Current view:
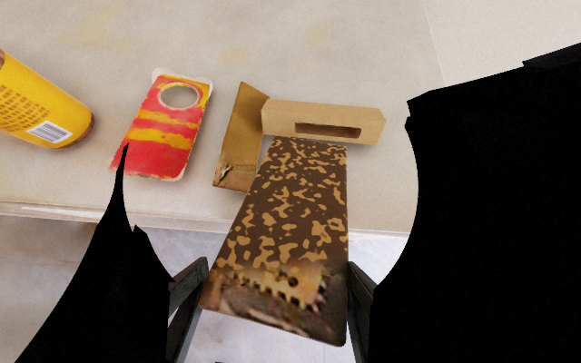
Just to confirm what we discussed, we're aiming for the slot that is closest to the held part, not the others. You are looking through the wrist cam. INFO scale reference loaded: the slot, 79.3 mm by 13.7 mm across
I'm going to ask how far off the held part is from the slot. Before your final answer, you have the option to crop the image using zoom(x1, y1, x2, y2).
zoom(150, 3, 510, 363)
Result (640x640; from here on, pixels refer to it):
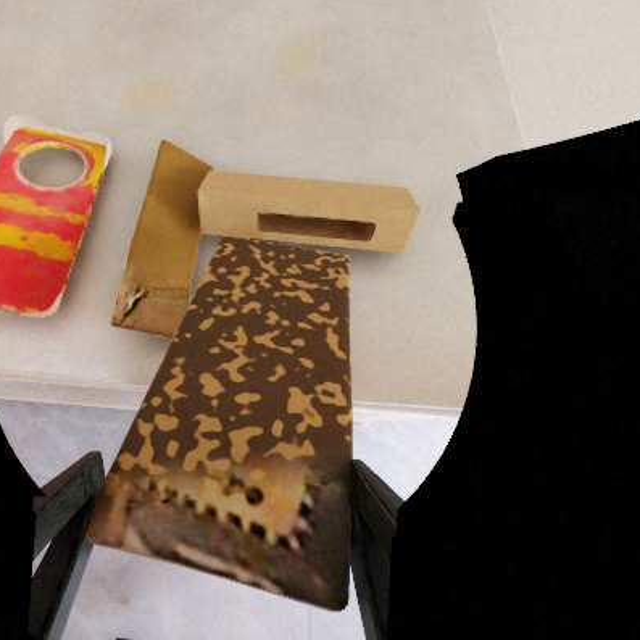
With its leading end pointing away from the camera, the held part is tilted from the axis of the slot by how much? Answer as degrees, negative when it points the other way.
-3
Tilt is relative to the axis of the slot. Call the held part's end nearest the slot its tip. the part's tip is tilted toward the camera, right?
yes
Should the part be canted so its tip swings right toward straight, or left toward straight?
Left
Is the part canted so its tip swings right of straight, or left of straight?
Right
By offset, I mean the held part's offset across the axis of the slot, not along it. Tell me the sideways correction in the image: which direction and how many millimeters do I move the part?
Right, 18.7 mm
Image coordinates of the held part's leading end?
x=283, y=250
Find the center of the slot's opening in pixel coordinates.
x=313, y=226
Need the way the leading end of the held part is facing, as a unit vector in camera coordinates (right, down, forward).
[0.21, -0.72, 0.66]
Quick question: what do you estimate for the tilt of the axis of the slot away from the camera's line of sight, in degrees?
27
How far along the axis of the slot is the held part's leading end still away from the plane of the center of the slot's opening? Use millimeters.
29.3 mm
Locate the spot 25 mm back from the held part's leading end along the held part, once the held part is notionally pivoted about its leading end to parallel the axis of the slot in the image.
x=282, y=274
